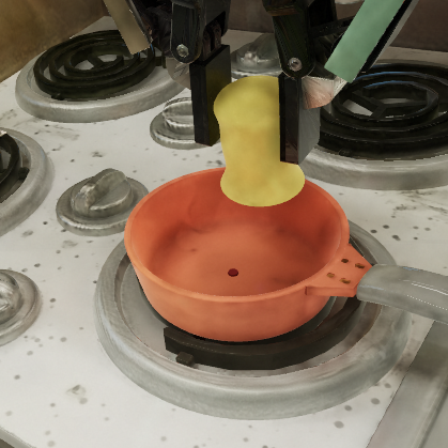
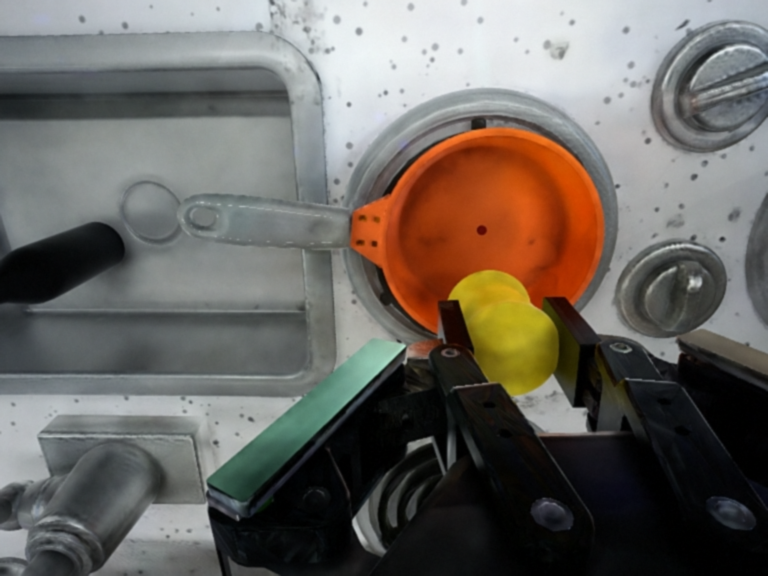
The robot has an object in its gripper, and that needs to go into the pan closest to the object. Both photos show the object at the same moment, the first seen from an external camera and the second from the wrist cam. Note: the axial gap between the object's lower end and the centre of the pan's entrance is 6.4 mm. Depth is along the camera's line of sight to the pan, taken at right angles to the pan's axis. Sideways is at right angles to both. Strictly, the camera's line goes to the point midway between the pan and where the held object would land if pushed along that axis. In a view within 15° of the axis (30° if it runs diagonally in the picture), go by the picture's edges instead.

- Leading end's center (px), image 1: (262, 181)
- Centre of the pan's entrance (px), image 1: (231, 226)
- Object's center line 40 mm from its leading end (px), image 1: (255, 102)
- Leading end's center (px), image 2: (487, 310)
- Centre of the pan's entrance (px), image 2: (490, 244)
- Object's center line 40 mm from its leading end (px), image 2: (509, 350)
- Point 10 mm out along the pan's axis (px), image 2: (494, 251)
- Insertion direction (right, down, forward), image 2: [0.03, -0.35, 0.94]
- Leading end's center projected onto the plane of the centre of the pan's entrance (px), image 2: (484, 304)
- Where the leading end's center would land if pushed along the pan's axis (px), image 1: (262, 193)

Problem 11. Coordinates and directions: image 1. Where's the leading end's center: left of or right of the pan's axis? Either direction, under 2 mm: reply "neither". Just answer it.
Right

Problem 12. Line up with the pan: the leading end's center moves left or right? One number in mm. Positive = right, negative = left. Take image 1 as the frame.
-13

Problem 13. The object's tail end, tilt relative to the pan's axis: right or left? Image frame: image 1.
Left

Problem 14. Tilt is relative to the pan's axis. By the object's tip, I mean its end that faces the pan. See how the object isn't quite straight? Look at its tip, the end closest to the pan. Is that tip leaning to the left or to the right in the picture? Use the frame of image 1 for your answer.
Right

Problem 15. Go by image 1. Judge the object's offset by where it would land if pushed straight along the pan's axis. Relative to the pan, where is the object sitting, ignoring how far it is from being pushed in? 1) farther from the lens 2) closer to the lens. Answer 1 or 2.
1

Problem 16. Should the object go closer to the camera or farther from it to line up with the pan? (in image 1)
Closer

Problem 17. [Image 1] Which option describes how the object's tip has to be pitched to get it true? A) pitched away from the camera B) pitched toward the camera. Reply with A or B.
B

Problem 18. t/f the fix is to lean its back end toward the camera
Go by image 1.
false

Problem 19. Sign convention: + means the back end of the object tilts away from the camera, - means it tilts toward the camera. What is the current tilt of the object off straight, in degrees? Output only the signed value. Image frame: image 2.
-4
